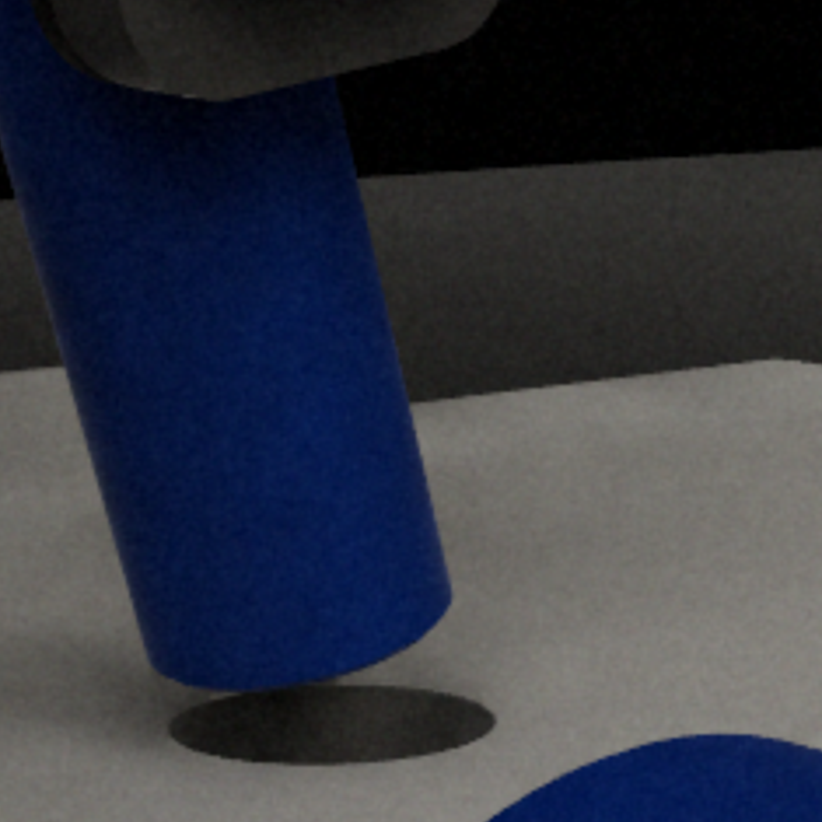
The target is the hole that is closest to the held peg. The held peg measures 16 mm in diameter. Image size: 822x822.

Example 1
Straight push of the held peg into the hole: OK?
Not yet. Swing the held peg's top 11.0° right and 9.5° away from the camera, pivoting on its bottom. Shift the held peg 1.4 mm right and 0.6 mm away from the camera. Then push it straight in.
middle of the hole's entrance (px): (334, 721)
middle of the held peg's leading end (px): (303, 628)
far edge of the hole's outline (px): (332, 682)
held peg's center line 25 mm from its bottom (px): (185, 173)
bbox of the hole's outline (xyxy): [169, 683, 491, 762]
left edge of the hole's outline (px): (169, 725)
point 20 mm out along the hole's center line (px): (321, 351)
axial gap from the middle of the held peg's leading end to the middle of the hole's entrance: 5.3 mm
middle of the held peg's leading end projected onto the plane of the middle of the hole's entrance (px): (306, 724)
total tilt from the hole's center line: 14.5°
